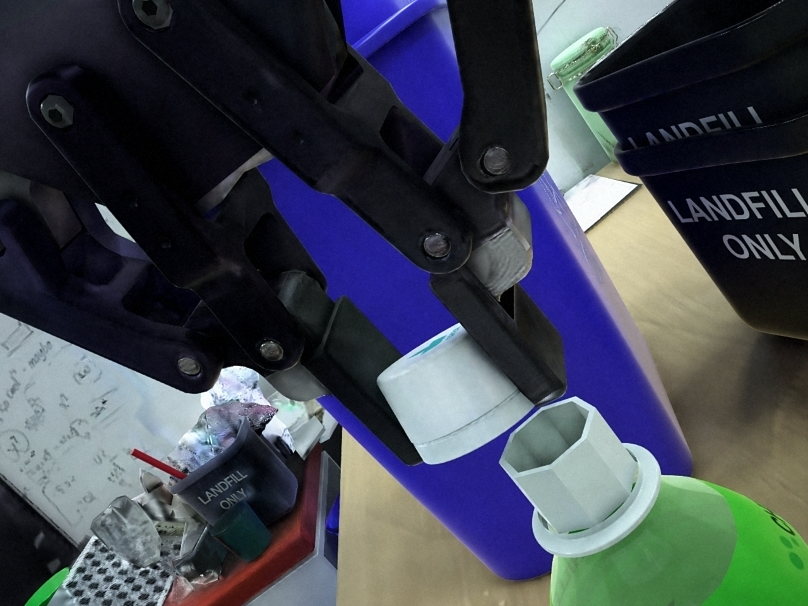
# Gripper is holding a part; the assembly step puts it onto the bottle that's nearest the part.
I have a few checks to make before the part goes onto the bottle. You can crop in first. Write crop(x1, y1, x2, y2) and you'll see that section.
crop(310, 316, 600, 606)
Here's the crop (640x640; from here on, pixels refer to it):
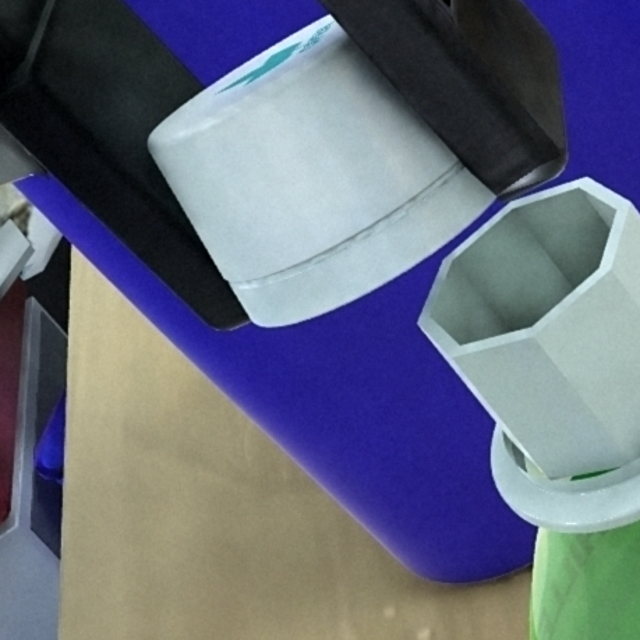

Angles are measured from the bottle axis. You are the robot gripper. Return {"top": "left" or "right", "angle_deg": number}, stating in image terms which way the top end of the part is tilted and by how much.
{"top": "right", "angle_deg": 6.9}

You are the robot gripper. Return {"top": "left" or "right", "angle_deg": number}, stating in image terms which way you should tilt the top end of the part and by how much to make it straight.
{"top": "left", "angle_deg": 6.9}

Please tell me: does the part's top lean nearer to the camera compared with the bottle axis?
no

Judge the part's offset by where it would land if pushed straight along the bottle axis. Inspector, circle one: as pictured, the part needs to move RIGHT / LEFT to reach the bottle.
Right

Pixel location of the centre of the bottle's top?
x=522, y=263

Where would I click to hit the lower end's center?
x=381, y=242

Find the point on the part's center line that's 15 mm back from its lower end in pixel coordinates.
x=302, y=111

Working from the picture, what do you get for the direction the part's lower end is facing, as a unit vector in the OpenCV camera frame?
[0.52, 0.85, 0.03]

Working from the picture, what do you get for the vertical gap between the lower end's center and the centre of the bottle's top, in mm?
11

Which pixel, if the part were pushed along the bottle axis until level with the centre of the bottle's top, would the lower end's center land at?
x=442, y=318

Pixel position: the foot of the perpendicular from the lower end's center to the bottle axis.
x=462, y=185
